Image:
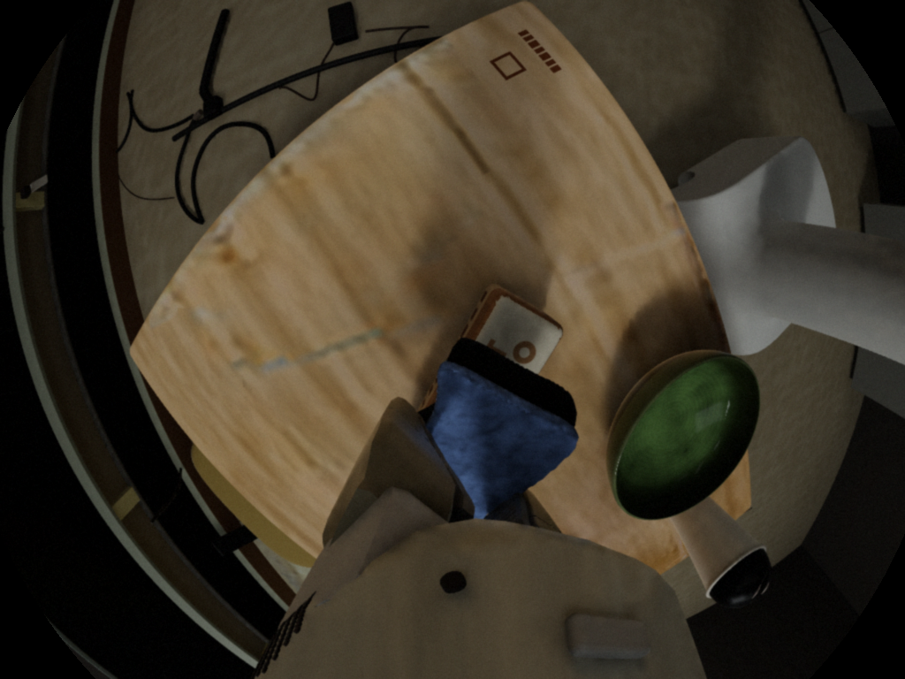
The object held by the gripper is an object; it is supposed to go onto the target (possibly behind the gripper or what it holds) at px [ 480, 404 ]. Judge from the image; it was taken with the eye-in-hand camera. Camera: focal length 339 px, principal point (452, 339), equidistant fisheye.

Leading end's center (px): (471, 427)
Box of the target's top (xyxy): [405, 297, 563, 485]
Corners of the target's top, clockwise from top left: (502, 297), (563, 332), (460, 485), (405, 462)
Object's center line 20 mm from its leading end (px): (463, 447)
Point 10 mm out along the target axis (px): (481, 410)
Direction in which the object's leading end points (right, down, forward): [0.26, -0.33, 0.91]
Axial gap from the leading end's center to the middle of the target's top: 40 mm
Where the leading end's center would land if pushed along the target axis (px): (467, 398)
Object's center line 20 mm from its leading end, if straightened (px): (473, 446)
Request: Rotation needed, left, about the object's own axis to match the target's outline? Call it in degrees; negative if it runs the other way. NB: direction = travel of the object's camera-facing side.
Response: -0.7
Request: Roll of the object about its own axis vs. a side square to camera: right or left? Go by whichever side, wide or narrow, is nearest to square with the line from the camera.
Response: Right
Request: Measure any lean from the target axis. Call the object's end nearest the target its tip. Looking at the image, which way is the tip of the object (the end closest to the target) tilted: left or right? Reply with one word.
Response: right
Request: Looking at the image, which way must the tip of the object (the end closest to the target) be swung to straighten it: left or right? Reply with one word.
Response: left
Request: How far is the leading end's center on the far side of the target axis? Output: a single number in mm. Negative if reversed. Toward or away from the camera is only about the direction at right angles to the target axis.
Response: -6
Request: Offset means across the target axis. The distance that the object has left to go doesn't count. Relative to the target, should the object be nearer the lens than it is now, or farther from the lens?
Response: Farther
